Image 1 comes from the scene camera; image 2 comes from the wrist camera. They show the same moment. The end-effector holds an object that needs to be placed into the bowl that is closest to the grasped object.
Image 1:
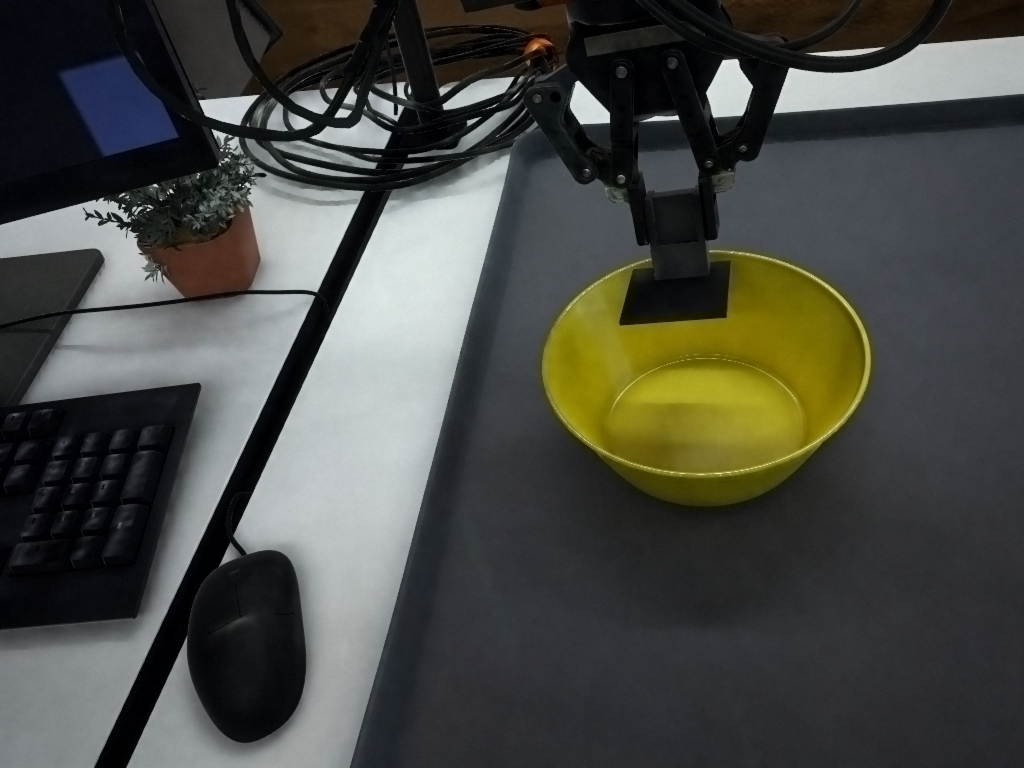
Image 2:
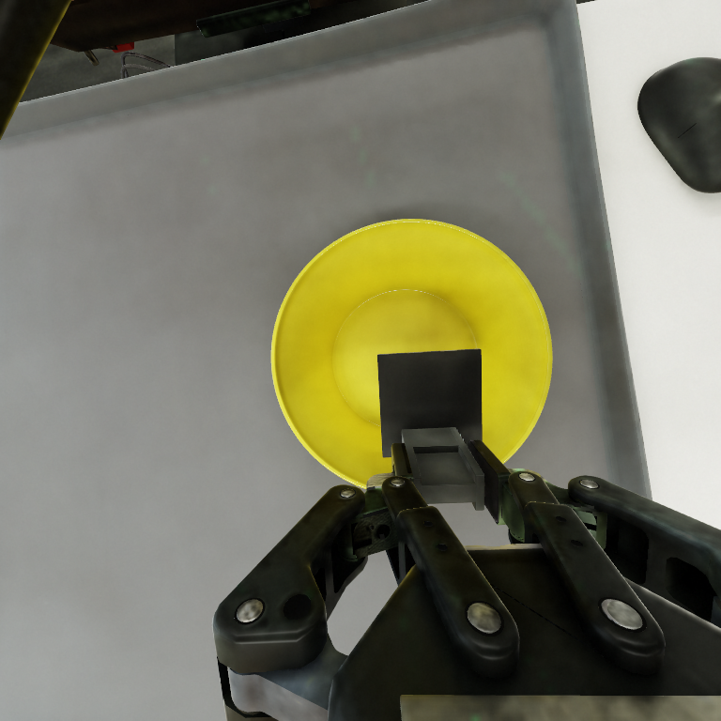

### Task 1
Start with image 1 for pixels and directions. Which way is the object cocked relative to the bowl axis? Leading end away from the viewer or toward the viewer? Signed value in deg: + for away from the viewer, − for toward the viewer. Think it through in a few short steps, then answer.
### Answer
Leading end at [677, 298]
50 mm back along its center line: [666, 215]
If it were straight, that would be at [673, 227]
The difference has a component of 15.9 px away from the viewer
At about 1.11 px/mm, that's 15.9 / 1.11 = 14.3 mm
Its top leans asin(14.3 / 50) = 17° that way, so its leading end points toward the viewer
Answer: -17
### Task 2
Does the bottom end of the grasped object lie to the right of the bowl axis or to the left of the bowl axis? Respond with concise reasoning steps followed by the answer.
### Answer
Leading end at [677, 298], bowl at [699, 349]
Gap along the axis ≈ 11.8 mm
Pushed straight in, it lands at [678, 313]
Its miss has a component of 19.4 px to the left
Scale that way ≈ 1.8 px/mm
Offset = 19.4 / 1.8 = 10.8 mm
Answer: Left
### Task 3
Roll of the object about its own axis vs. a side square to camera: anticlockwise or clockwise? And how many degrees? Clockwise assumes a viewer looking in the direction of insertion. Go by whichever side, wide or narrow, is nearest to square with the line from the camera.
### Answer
Clockwise, 8 degrees
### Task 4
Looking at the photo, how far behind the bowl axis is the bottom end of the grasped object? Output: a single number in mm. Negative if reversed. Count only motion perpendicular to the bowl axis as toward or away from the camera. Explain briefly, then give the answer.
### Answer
Leading end at [677, 298], bowl at [699, 349]
Gap along the axis ≈ 11.8 mm
Pushed straight in, it lands at [678, 313]
Its miss has a component of 37.1 px away from the viewer
Scale that way ≈ 1.2 px/mm
Offset = 37.1 / 1.2 = 30.9 mm
Answer: 30.9
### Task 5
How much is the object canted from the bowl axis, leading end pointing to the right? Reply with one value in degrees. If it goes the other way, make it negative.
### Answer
4
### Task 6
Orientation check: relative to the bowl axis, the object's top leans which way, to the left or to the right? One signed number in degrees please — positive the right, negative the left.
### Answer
-4
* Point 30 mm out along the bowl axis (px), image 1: [698, 309]
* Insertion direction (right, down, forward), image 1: [0.18, 0.69, 0.70]
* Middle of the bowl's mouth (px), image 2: [403, 354]
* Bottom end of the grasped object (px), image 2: [429, 402]
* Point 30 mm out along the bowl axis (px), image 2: [402, 350]
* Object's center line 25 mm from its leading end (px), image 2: [437, 418]
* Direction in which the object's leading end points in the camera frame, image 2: [0.03, -0.22, 0.98]
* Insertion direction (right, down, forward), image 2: [0.14, 0.06, 0.99]
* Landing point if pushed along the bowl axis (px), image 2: [427, 400]
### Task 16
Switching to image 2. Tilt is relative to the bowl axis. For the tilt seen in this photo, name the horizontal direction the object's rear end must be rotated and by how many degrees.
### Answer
Left, 6°
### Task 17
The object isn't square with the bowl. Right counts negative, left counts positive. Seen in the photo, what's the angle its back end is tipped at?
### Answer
-6°
